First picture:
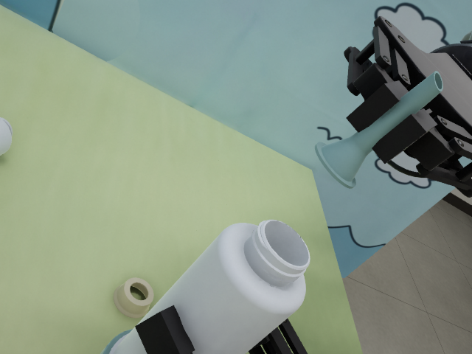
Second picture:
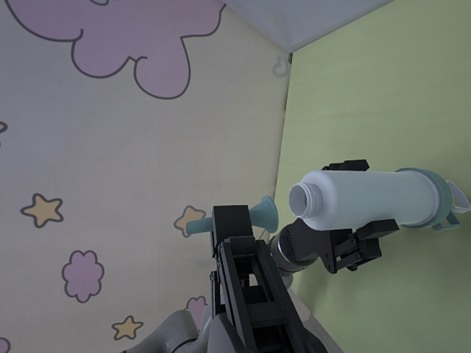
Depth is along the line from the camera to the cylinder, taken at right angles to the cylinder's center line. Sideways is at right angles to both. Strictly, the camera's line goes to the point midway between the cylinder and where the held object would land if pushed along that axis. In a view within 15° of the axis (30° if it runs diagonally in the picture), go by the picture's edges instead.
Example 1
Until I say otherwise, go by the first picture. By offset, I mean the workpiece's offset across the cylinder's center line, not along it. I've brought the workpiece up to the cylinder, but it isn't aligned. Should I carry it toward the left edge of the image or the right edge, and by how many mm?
The right edge, 7.8 mm
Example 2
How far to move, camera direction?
15.3 mm toward the camera.
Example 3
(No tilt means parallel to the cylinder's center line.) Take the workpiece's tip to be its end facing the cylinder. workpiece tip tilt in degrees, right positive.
-6
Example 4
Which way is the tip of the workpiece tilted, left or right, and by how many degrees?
Left, 6 degrees
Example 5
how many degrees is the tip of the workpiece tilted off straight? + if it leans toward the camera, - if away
+4°
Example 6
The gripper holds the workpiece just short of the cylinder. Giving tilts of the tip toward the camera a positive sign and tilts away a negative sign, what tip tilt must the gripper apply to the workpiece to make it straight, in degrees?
-4°
